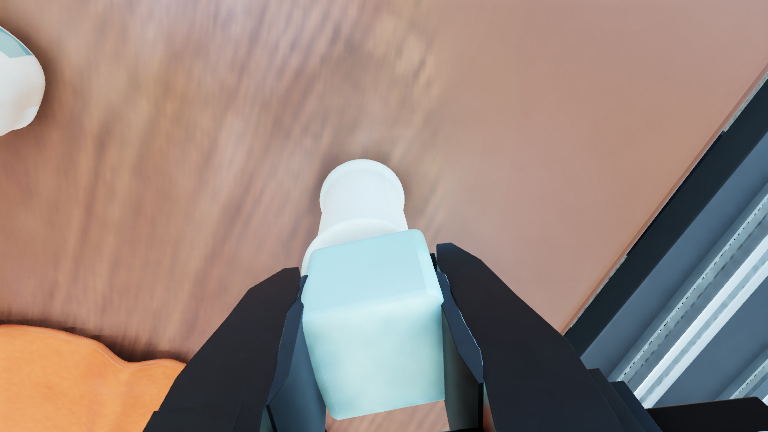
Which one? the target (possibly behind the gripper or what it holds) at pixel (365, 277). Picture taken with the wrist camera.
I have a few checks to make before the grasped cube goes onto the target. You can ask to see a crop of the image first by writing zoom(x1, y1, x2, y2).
zoom(240, 170, 470, 400)
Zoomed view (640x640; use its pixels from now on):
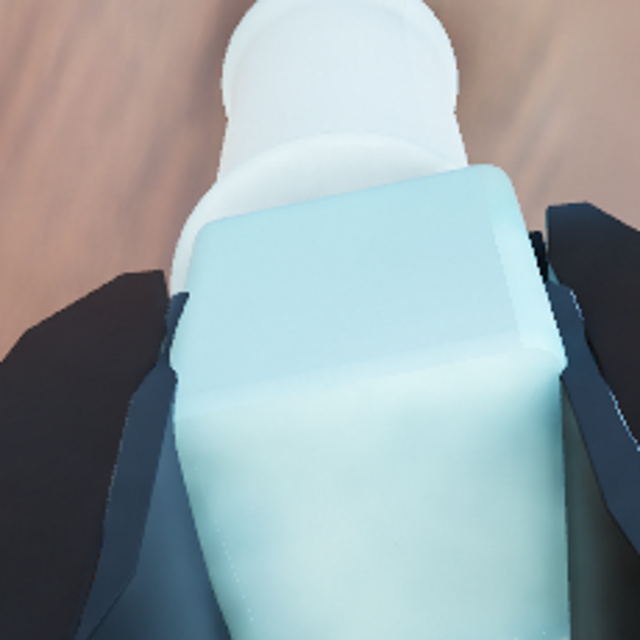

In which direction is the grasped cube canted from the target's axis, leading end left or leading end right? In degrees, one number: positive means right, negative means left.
+0.4

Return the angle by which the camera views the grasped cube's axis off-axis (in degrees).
34.8

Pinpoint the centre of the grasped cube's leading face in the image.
x=379, y=312

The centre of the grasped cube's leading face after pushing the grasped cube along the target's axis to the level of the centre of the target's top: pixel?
x=378, y=299

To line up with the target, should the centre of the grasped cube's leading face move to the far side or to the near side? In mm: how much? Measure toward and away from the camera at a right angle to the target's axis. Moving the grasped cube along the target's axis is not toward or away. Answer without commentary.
0.3 mm to the near side

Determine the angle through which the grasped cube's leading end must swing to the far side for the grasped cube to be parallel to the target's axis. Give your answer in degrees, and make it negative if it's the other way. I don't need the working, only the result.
+1.1

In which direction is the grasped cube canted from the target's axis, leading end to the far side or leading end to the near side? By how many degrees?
1.1 deg to the near side

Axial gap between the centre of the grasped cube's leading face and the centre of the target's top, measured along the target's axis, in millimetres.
1.9 mm

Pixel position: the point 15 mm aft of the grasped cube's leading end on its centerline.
x=388, y=436

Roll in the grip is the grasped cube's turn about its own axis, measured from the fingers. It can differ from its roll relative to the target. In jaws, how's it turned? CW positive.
-6.4°

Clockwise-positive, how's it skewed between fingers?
-6.4°

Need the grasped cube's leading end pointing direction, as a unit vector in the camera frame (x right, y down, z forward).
[-0.06, -0.43, 0.90]

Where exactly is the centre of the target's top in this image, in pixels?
x=348, y=299

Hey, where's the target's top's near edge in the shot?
x=337, y=137
